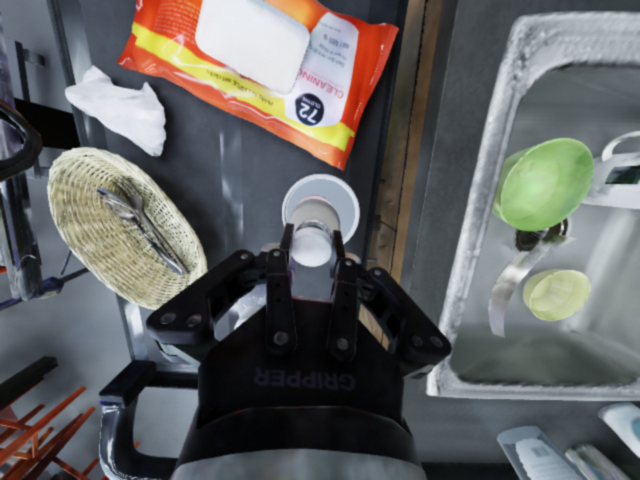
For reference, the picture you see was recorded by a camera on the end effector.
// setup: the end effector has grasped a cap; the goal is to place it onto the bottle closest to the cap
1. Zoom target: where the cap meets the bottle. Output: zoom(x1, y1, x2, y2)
zoom(270, 200, 370, 300)
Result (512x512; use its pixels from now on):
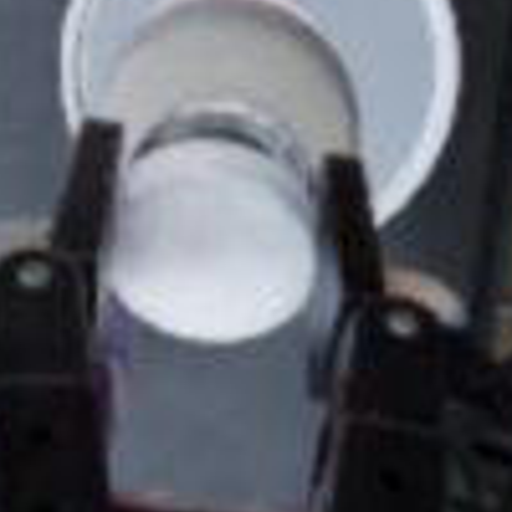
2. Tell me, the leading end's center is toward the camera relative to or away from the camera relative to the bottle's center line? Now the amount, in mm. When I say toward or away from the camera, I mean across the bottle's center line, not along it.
0 mm
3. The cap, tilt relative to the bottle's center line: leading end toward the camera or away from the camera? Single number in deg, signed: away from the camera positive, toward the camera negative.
-23.4
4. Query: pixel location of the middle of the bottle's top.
(218, 204)
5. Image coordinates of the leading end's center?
(212, 227)
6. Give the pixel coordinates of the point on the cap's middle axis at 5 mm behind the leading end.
(210, 248)
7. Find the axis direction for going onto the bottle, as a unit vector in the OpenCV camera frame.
[0.00, -0.28, 0.96]
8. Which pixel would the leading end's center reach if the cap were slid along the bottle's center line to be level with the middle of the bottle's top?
(216, 203)
